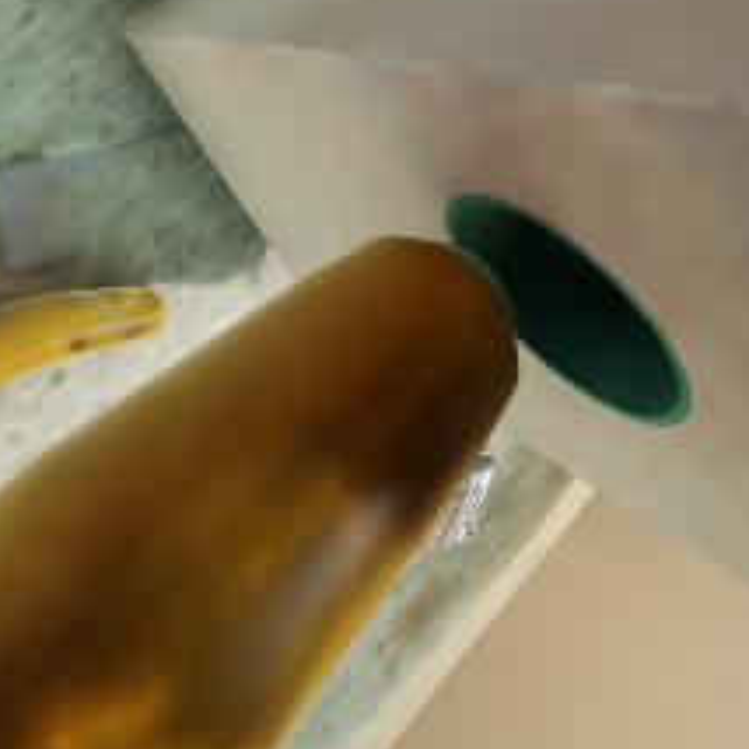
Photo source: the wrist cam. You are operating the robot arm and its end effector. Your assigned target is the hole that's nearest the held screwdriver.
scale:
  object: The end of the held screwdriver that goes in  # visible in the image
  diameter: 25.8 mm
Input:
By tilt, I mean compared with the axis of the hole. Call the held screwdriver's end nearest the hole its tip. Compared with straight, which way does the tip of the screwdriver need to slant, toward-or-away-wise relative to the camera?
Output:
Toward the camera
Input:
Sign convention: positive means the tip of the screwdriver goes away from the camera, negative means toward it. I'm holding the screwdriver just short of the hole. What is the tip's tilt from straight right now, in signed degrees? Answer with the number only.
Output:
12
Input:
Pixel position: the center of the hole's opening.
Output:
(556, 311)
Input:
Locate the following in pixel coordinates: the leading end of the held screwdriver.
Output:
(467, 287)
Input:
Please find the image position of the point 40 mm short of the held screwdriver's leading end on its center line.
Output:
(114, 636)
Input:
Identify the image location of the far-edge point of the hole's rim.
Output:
(521, 340)
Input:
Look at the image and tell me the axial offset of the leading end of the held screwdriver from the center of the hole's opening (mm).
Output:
5 mm
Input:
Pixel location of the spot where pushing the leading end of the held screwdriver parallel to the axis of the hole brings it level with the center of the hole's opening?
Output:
(500, 254)
